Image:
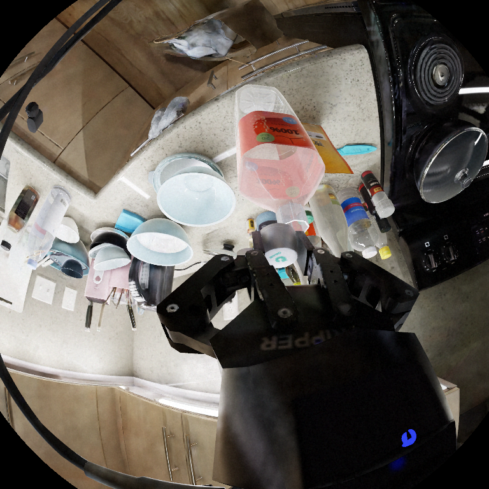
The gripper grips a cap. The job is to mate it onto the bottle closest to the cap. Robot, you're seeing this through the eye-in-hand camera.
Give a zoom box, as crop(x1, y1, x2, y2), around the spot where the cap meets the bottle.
crop(180, 170, 310, 300)
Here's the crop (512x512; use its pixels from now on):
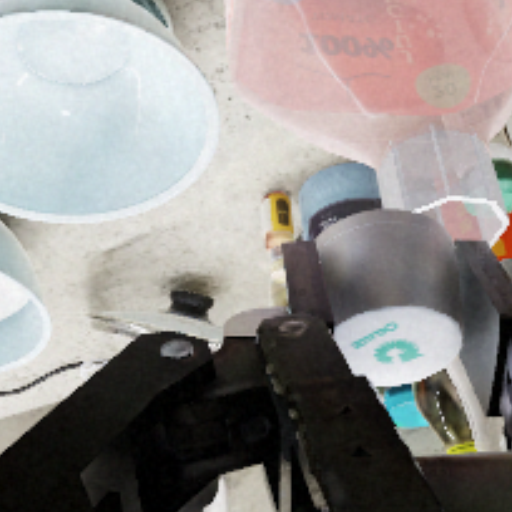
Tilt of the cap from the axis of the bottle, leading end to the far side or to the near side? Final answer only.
far side
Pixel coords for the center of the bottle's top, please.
(449, 232)
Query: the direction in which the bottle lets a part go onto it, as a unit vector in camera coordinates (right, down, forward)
[-0.06, -0.86, 0.50]
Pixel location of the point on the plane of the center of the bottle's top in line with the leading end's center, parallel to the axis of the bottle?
(376, 239)
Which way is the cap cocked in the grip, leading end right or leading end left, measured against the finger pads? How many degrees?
0.2° right
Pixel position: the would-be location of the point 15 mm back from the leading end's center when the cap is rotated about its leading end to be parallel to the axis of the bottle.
(390, 321)
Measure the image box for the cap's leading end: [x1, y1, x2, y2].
[305, 208, 454, 305]
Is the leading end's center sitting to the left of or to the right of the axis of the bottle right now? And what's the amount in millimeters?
16.2 mm left
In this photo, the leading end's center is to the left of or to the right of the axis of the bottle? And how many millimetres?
16.2 mm left
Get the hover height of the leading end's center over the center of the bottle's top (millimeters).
5.3
